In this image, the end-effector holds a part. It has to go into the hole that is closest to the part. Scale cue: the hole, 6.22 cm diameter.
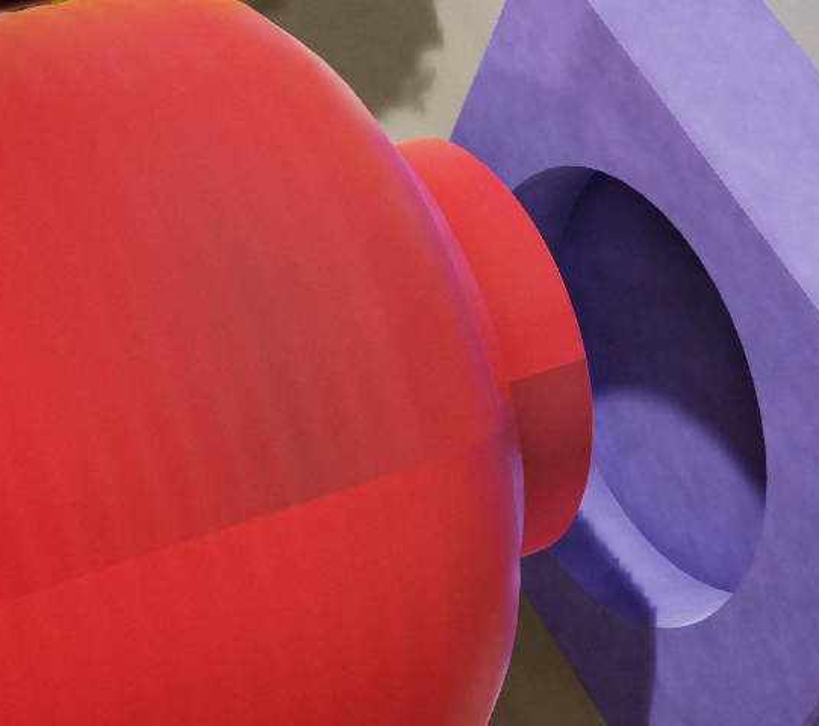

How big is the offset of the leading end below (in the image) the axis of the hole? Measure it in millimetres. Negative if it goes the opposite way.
-12
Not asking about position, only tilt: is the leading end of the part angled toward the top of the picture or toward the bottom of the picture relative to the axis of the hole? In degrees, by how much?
0°
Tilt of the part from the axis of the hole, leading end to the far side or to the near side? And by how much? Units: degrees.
3° to the near side
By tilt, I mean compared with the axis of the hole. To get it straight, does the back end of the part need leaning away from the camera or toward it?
Toward the camera
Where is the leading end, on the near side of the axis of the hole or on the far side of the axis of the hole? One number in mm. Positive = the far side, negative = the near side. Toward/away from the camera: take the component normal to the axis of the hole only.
8
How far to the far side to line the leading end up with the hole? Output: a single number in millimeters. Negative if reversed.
-8
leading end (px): (474, 347)
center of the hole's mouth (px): (608, 401)
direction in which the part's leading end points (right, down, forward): [0.83, -0.26, 0.49]
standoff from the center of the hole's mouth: 12 mm
